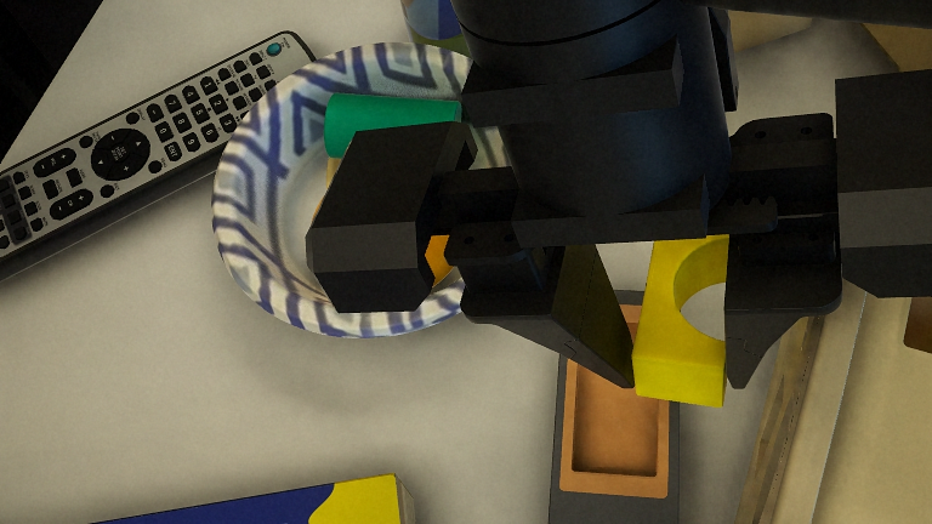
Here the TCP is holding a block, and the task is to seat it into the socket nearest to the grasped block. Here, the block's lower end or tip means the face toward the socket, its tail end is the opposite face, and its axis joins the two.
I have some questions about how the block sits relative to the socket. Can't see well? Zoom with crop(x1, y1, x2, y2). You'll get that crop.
crop(450, 84, 890, 524)
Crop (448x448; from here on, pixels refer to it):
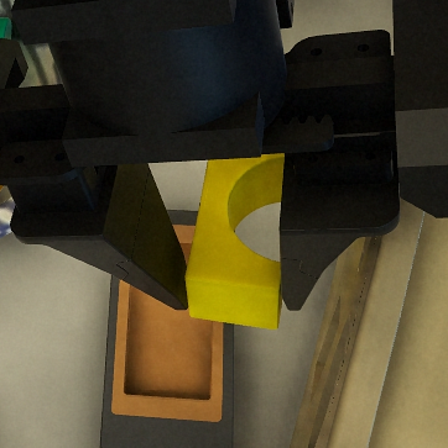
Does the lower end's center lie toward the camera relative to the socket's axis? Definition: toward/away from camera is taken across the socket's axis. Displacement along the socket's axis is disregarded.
no
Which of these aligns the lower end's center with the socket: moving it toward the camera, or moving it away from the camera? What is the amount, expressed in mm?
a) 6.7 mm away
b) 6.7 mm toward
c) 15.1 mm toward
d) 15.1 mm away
c
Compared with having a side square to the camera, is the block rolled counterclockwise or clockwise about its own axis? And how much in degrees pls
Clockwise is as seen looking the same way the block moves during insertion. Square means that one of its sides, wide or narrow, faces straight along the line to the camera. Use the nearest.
12° clockwise
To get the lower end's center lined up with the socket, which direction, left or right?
left
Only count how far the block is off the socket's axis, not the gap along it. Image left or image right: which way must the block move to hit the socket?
Image left
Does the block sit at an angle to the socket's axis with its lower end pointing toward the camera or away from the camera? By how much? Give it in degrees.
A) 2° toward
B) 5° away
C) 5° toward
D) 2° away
C
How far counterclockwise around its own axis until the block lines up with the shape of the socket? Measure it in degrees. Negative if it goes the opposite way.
8
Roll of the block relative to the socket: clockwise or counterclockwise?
clockwise
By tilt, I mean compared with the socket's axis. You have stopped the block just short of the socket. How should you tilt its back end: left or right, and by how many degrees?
Right, 7°
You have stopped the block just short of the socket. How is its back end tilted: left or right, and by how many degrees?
Left, 7°
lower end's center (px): (246, 246)
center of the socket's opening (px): (169, 317)
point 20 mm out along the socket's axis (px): (170, 299)
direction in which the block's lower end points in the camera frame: [0.22, 0.53, 0.82]
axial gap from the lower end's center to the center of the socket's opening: 44.4 mm
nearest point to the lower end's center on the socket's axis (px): (172, 276)
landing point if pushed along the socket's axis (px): (236, 290)
